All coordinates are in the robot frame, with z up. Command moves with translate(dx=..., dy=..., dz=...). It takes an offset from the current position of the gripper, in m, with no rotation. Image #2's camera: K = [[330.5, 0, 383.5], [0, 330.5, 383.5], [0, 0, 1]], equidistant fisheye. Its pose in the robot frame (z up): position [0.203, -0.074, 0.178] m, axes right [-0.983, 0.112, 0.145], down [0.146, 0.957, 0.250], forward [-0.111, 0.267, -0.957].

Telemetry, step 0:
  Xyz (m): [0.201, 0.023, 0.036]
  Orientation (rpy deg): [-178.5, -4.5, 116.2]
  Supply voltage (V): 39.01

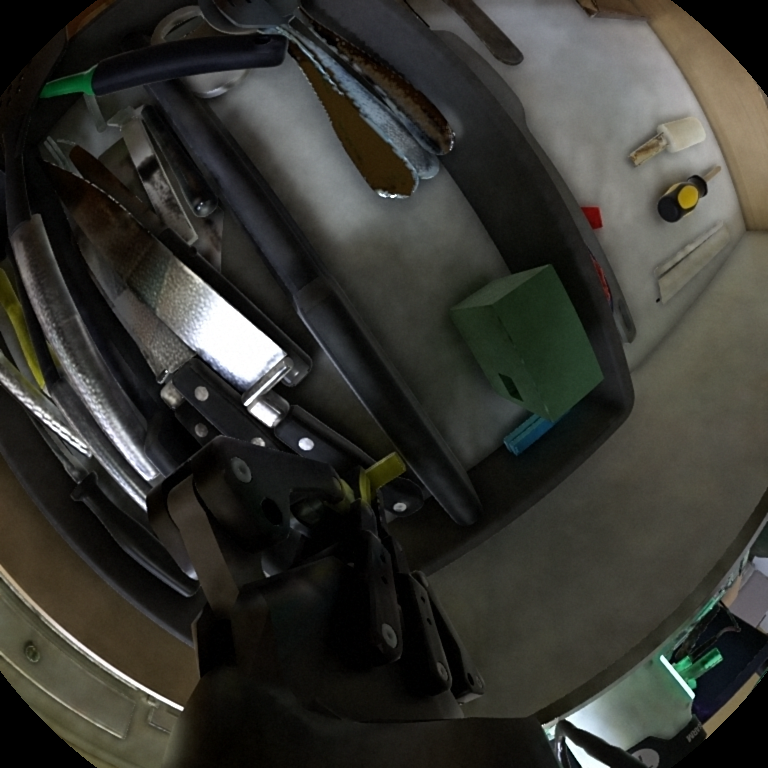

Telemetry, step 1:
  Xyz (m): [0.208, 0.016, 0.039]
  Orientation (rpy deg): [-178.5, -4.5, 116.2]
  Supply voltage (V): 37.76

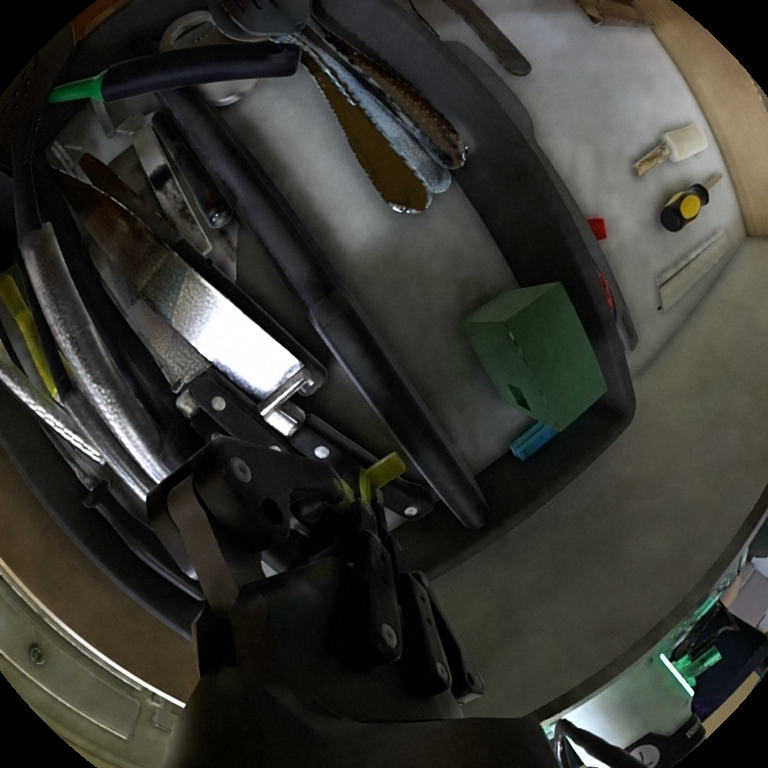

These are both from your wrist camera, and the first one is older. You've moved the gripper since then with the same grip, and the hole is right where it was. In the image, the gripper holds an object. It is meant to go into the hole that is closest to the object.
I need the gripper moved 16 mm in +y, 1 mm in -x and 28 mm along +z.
translate(dx=-0.001, dy=0.016, dz=0.028)

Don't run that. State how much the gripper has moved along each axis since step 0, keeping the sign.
[0.007, -0.007, 0.003]

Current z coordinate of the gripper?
0.039
